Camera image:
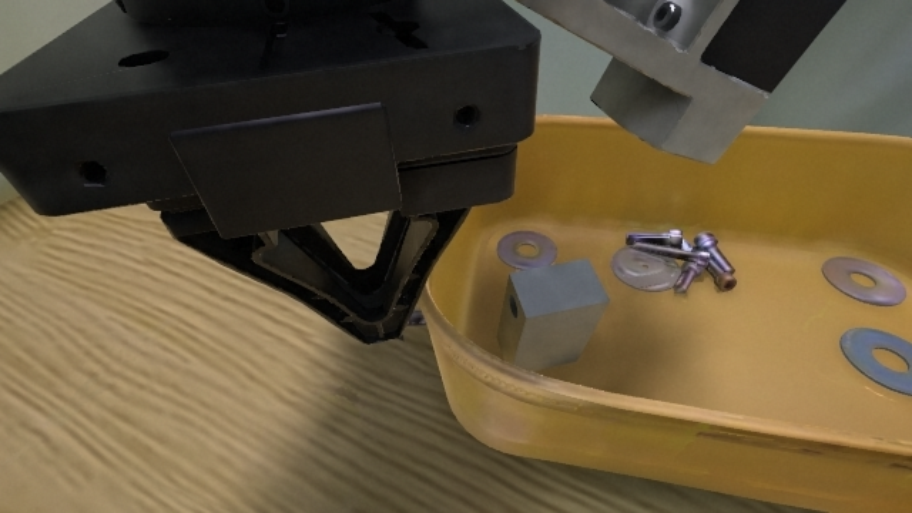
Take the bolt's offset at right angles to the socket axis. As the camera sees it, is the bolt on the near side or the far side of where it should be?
the far side

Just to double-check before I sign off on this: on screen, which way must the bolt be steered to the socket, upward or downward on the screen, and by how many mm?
Downward, 2.0 mm

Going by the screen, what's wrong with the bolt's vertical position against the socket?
It's high

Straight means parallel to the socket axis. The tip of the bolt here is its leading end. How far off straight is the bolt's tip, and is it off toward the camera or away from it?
9°, away from the camera

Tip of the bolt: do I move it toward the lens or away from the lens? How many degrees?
Toward the lens, 9°

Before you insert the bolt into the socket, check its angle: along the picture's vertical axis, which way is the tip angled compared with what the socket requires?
Down
